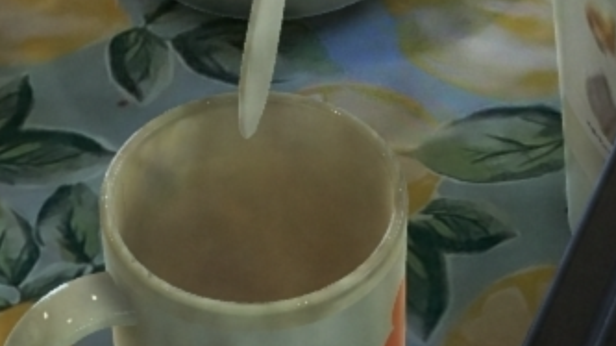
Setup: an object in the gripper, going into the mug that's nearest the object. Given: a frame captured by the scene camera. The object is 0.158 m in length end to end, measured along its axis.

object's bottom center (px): (247, 136)
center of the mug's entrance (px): (253, 196)
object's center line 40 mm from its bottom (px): (265, 27)
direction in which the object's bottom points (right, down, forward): [-0.14, 0.79, 0.59]
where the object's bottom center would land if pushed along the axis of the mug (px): (248, 162)
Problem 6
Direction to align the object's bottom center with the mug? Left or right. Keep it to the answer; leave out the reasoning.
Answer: right
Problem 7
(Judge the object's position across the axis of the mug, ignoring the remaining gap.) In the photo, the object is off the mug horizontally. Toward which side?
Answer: The left side
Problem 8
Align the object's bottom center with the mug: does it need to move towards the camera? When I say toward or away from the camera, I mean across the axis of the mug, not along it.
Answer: yes
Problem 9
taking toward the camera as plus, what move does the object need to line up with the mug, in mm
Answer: +13 mm
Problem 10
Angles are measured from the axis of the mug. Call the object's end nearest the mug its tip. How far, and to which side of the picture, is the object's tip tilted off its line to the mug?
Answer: 9° to the left
